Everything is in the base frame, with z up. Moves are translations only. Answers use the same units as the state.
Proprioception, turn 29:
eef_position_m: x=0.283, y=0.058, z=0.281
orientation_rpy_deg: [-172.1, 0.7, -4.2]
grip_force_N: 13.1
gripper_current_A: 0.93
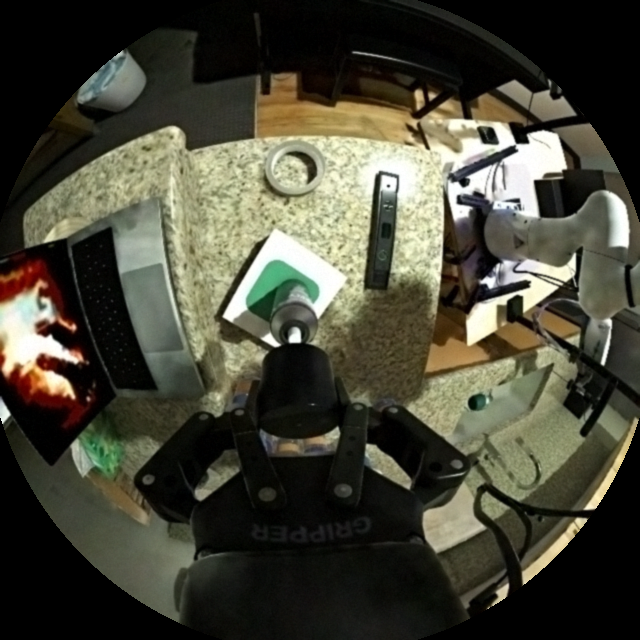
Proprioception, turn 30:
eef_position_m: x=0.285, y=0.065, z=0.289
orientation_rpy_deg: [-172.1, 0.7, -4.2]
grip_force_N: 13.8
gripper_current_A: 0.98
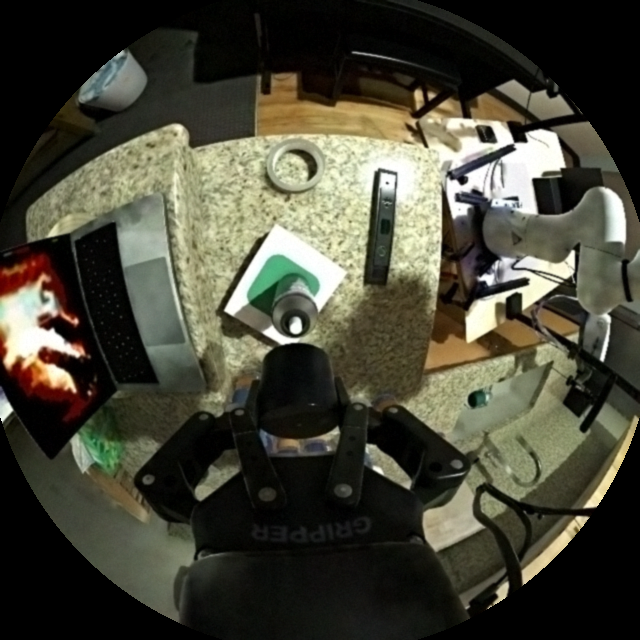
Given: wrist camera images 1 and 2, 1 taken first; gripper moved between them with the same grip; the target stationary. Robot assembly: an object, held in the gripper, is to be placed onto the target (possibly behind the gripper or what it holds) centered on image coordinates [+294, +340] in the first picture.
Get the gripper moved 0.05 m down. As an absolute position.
x=0.285, y=0.065, z=0.239
